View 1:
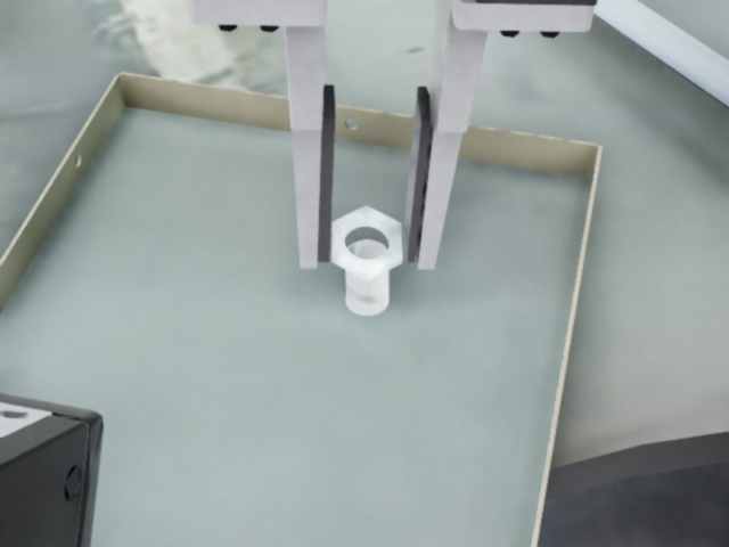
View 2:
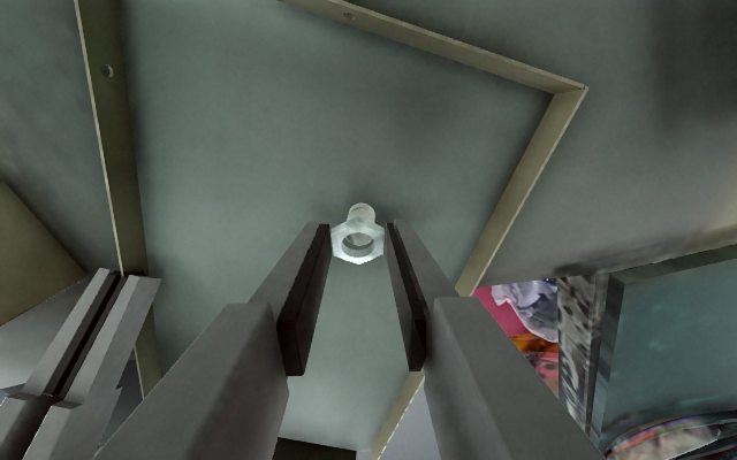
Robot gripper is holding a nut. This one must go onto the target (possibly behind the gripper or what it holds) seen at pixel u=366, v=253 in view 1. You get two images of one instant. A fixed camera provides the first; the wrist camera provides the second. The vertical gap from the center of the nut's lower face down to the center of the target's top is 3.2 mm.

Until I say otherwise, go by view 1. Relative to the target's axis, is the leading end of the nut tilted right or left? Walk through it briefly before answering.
Leading end at (366, 246)
10 mm back along its center line: (369, 226)
If it were straight, that would be at (366, 217)
The difference has a component of 3.3 px right
At about 4.15 px/mm, that's 3.3 / 4.15 = 0.8 mm
Its rear end leans asin(0.8 / 10) = 5° that way, so its leading end points left
=> left
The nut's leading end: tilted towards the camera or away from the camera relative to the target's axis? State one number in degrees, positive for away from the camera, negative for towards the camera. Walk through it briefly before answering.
If it were straight, the nut would be seen about 44° from end-on
It's seen about 29° from end-on
Its rear end leans 44 - 29 = 15° towards the camera, so its leading end points away from the camera
=> +15
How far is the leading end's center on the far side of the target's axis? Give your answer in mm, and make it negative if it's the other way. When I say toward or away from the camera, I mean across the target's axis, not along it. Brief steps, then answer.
View 1: leading end at (366, 246), target at (366, 253)
View 2: leading end at (358, 238), target at (359, 232)
Let g be the gap along the axis, d the offset away from view 1's camera, and s the offset to the right in view 1
s ≈ -0.1 mm
In view 1 it looks 1.8 mm out along the axis: 0.7 g + 0.72 d = 1.8
In view 2 it looks 1.9 mm out along the axis: 0.43 g - 0.9 d - 0.12 s = 1.9
Solving: g = 3.2 mm, d = -0.6 mm
=> -0.6
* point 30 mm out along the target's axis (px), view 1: (365, 163)
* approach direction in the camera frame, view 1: [0.01, 0.68, 0.73]
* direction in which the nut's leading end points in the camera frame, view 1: [-0.07, 0.46, 0.88]
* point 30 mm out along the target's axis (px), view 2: (350, 285)
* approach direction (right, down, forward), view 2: [0.03, -0.41, 0.91]
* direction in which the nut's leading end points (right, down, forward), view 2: [-0.04, -0.64, 0.77]
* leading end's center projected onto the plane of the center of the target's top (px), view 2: (358, 234)
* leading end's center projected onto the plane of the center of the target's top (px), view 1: (366, 255)
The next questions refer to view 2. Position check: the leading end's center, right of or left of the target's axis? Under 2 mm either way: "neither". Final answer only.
neither
